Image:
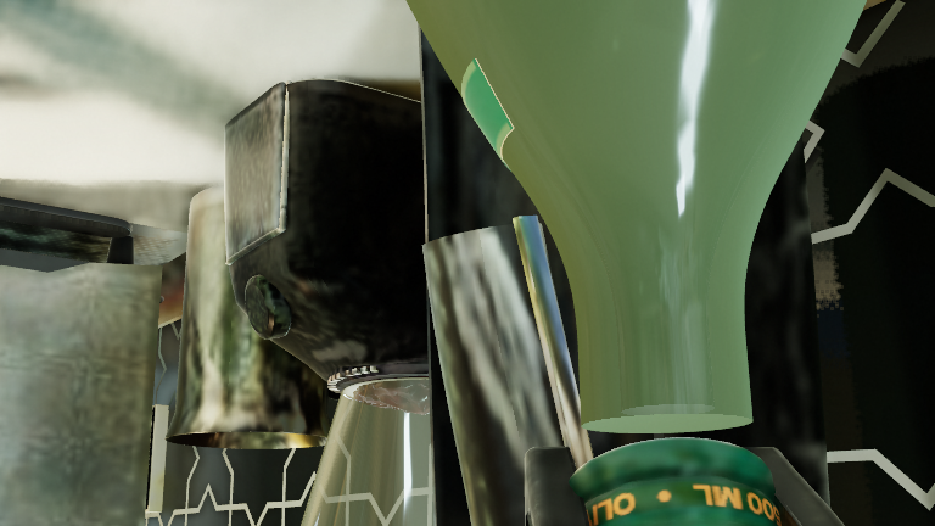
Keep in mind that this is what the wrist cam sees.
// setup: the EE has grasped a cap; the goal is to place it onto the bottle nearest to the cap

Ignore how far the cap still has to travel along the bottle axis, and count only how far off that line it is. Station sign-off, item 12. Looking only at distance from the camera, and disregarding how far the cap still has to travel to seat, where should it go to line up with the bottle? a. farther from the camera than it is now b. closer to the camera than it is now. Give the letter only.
b
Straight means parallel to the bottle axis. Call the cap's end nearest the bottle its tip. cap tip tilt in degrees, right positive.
-4
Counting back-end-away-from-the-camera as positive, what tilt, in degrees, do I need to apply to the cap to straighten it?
22 degrees
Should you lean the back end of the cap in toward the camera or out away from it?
away
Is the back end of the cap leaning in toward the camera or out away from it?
toward
